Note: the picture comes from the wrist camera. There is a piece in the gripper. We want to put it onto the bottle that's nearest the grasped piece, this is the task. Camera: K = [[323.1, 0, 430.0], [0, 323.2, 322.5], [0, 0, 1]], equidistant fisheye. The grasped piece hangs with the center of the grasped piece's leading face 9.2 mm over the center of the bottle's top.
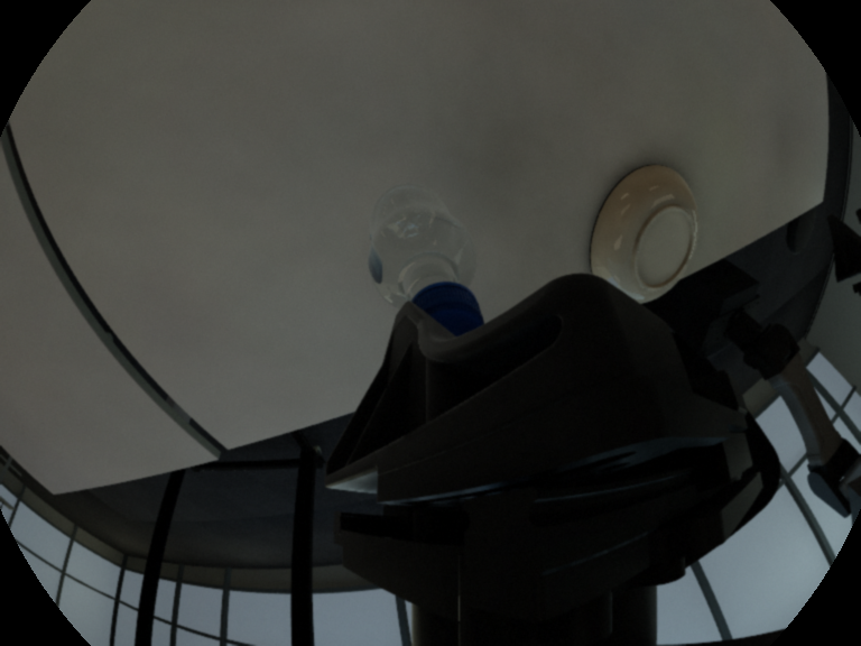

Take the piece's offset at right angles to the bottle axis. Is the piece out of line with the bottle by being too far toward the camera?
No
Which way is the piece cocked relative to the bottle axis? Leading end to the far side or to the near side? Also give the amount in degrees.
4.3° to the near side
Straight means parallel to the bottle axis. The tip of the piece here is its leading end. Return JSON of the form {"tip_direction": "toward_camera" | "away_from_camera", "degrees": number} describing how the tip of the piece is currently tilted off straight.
{"tip_direction": "toward_camera", "degrees": 4.3}
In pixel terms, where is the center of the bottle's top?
[434, 297]
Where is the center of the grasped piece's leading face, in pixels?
[443, 311]
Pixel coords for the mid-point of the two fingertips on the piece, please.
[435, 317]
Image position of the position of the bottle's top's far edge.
[442, 318]
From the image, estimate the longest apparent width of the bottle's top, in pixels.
56
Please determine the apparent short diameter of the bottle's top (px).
48
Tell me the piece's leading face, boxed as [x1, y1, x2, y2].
[408, 281, 477, 337]
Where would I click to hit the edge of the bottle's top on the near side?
[426, 273]
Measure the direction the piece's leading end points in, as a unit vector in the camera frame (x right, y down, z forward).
[-0.11, -0.64, 0.76]
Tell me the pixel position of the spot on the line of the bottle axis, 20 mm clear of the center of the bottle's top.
[442, 320]
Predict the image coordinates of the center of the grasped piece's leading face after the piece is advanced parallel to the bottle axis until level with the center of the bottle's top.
[439, 301]
